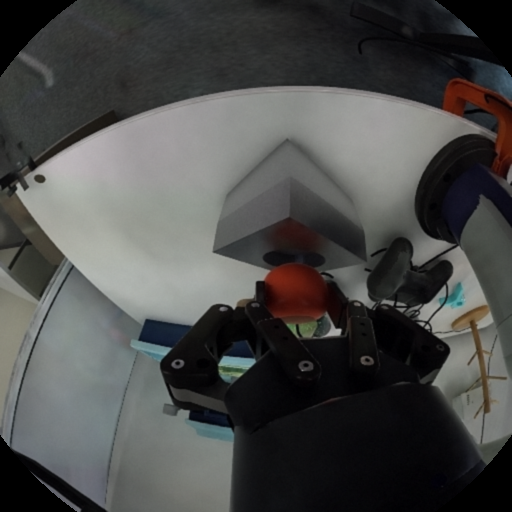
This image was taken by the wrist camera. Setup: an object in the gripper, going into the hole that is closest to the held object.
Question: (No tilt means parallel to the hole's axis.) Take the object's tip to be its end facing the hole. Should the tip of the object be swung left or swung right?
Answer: It should be swung right.

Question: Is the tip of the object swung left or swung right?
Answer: It's swung left.

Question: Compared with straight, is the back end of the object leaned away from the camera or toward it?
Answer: Toward the camera

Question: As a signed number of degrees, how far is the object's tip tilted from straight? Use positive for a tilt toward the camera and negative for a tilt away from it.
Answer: -11°
